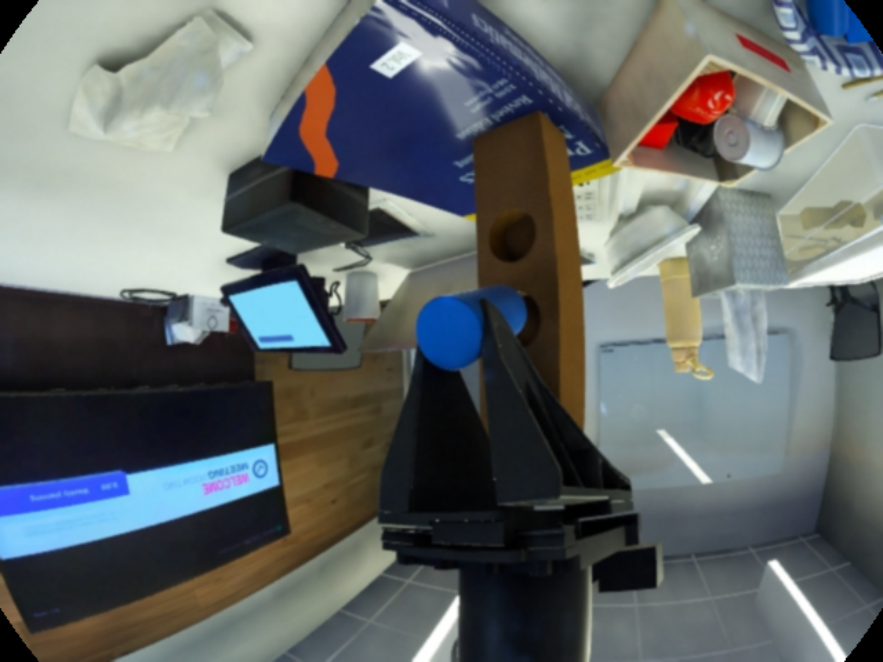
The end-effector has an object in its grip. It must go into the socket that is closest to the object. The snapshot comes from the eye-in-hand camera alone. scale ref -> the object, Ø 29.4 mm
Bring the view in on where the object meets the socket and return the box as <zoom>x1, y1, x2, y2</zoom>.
<zoom>370, 170, 610, 410</zoom>
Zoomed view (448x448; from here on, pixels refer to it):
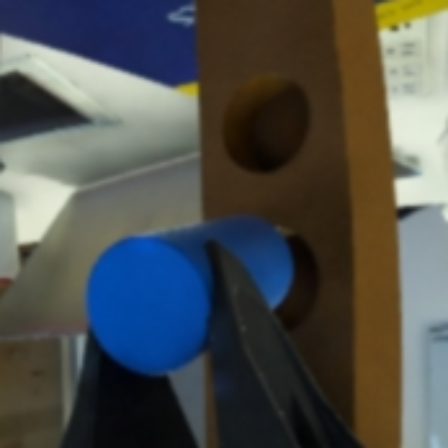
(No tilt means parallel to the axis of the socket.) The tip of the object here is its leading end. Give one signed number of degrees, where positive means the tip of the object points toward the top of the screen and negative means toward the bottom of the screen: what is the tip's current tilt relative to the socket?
11
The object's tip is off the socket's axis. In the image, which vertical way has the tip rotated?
Up
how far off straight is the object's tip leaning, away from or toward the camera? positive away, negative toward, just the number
+16°
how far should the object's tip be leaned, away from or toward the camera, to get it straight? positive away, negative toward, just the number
-16°
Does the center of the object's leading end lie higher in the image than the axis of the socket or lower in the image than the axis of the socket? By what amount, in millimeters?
4 mm higher
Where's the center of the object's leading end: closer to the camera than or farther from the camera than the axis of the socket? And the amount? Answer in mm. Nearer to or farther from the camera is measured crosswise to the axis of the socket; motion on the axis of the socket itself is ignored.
3 mm closer
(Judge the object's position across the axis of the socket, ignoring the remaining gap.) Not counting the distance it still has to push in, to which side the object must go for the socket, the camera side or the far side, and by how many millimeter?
To the far side, 3 mm.
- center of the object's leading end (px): (244, 266)
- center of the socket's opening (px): (270, 281)
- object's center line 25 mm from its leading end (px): (210, 280)
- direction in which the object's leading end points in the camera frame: [0.49, -0.19, 0.85]
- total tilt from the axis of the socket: 19°
